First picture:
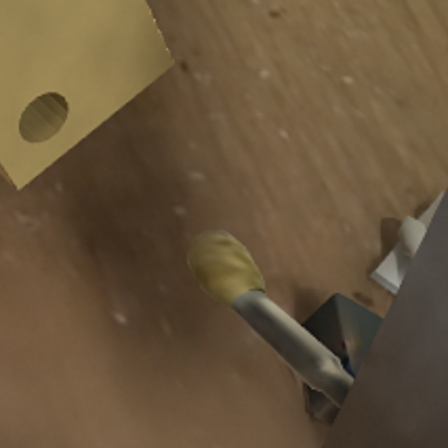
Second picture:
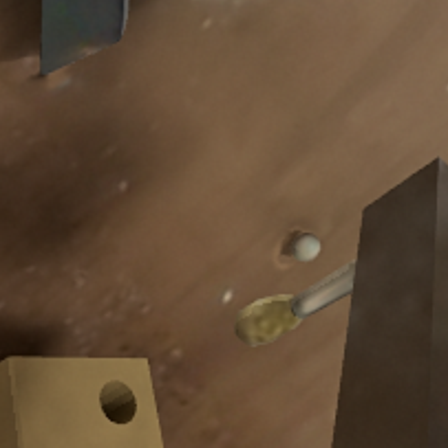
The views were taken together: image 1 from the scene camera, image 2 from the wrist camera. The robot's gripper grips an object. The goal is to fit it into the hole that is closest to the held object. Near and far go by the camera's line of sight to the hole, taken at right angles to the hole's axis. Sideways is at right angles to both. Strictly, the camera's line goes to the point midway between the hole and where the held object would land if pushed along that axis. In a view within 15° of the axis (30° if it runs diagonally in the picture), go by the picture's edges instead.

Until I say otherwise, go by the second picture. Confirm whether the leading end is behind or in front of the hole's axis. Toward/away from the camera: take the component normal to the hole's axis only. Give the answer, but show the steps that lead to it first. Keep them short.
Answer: The second picture: leading end at [241, 333], hole at [118, 402]
The first picture: leading end at [197, 241], hole at [43, 118]
Let g be the gap along the axis, d the offset away from the second picture's camera, and s the offset downward in the second picture
s ≈ 0.2 mm
In the second picture it looks 17.9 mm out along the axis: 0.69 g + 0.73 d = 17.9
In the first picture it looks -1.5 mm across the axis (down is positive): 0.98 d + 0.19 s = -1.5
Solving: g = 27.6 mm, d = -1.6 mm
Final answer: In front

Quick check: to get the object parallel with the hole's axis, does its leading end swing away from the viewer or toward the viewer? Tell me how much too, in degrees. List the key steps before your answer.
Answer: If it were straight, the object would be seen about 49° from end-on
It's seen about 50° from end-on
Its tail end leans 50 - 49 = 1° away from the viewer, so its leading end points toward the viewer
Final answer: Away, 1°

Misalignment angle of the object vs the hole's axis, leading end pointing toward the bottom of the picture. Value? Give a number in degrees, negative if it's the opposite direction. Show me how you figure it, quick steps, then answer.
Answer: Leading end at [241, 333]
20 mm back along its center line: [347, 272]
If it were straight, that would be at [347, 272]
The difference has a component of 0.5 px toward the top of the picture
At about 7.77 px/mm, that's 0.5 / 7.77 = 0.1 mm
Its tail end leans asin(0.1 / 20) = 0° that way
Final answer: 0
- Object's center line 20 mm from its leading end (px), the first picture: [326, 362]
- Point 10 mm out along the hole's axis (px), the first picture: [92, 163]
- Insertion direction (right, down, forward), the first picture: [-0.56, -0.55, 0.62]
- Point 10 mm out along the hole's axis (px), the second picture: [162, 376]
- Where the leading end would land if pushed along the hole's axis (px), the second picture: [111, 408]
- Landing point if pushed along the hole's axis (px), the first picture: [50, 106]
